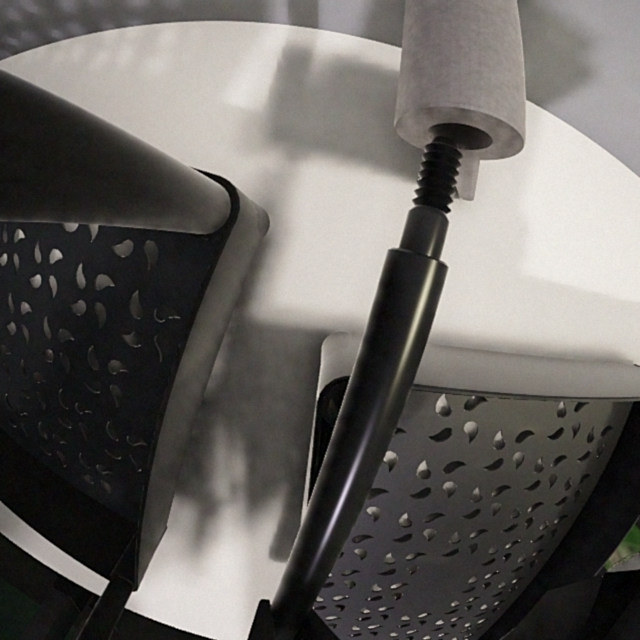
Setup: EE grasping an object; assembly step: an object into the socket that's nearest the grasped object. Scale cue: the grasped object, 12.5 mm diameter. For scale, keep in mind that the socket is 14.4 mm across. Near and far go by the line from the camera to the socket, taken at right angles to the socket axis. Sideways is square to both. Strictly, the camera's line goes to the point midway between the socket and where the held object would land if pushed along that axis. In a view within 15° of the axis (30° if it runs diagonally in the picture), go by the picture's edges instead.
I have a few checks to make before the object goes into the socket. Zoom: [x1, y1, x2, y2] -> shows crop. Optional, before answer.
[330, 60, 600, 330]
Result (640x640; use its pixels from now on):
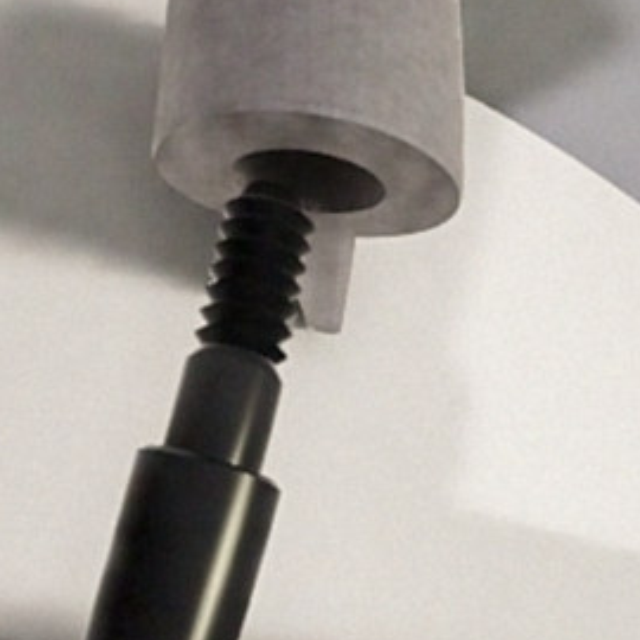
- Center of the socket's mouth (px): (307, 183)
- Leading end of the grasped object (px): (273, 195)
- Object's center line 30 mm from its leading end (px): (194, 523)
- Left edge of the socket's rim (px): (228, 172)
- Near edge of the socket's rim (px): (311, 150)
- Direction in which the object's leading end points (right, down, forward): [0.26, -0.95, -0.16]
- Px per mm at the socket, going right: 11.0
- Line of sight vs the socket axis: 67°
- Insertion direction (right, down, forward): [0.14, -0.97, -0.21]
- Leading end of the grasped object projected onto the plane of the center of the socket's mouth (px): (275, 167)
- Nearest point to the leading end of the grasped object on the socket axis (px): (305, 210)
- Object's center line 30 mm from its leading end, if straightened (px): (229, 531)
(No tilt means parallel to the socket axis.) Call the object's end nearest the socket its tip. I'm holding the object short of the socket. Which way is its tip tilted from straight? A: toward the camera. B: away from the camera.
B
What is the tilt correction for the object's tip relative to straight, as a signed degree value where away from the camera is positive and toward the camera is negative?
-5°
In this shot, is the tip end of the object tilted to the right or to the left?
It's tilted to the right.
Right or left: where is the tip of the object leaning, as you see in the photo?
right
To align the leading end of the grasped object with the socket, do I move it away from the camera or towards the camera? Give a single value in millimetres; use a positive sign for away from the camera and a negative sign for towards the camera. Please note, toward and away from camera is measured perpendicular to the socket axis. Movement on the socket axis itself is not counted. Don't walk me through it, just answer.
2.5
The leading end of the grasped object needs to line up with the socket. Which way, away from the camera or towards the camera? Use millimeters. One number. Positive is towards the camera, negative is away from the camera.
-2.5
